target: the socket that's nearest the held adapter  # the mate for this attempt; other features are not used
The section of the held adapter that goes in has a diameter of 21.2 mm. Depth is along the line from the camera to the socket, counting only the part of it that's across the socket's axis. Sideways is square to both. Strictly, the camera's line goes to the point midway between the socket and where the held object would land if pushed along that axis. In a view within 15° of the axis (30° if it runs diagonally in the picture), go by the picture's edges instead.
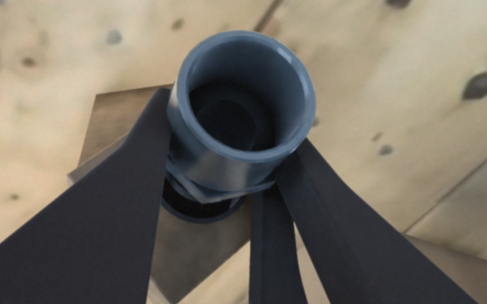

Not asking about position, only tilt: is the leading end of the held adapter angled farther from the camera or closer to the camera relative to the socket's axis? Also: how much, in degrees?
0.9° farther
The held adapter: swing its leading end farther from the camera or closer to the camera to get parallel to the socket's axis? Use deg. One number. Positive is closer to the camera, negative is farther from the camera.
0.9
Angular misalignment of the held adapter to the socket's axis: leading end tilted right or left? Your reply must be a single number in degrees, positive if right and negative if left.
-1.3
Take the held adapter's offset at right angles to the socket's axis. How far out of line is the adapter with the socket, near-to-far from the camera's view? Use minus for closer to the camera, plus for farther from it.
+1.8 mm
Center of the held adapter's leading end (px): (205, 161)
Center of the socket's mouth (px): (201, 172)
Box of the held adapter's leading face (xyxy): [162, 121, 246, 203]
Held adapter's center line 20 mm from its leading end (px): (222, 134)
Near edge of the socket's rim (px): (179, 212)
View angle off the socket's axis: 19.7°
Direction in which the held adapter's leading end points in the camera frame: [-0.26, 0.34, 0.90]
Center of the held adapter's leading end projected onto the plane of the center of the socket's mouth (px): (202, 165)
